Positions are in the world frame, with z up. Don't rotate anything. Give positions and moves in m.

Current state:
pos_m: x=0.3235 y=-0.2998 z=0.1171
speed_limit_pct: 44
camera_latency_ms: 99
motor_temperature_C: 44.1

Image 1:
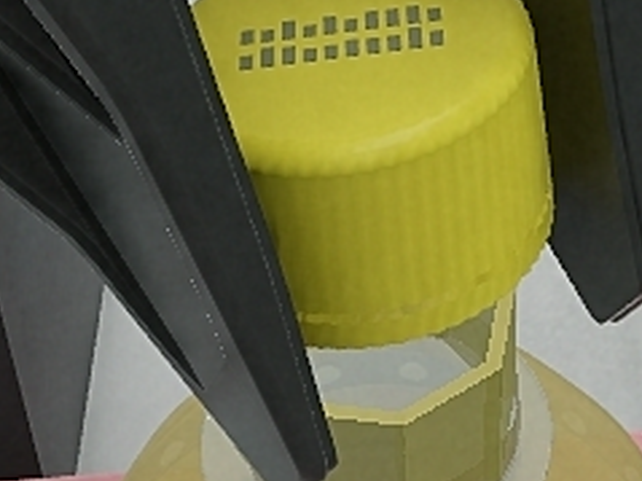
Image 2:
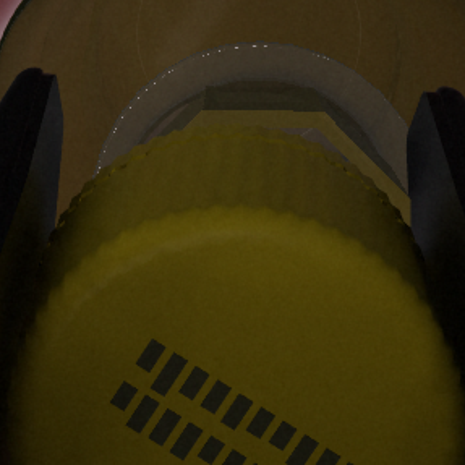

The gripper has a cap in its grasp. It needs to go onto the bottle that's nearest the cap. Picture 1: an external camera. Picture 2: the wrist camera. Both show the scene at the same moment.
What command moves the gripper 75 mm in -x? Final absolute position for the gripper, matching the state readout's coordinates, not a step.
x=0.2485 y=-0.2998 z=0.1171
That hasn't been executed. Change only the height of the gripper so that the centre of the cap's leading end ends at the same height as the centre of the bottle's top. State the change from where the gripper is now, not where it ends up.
x=0.0000 y=0.0000 z=-0.0065
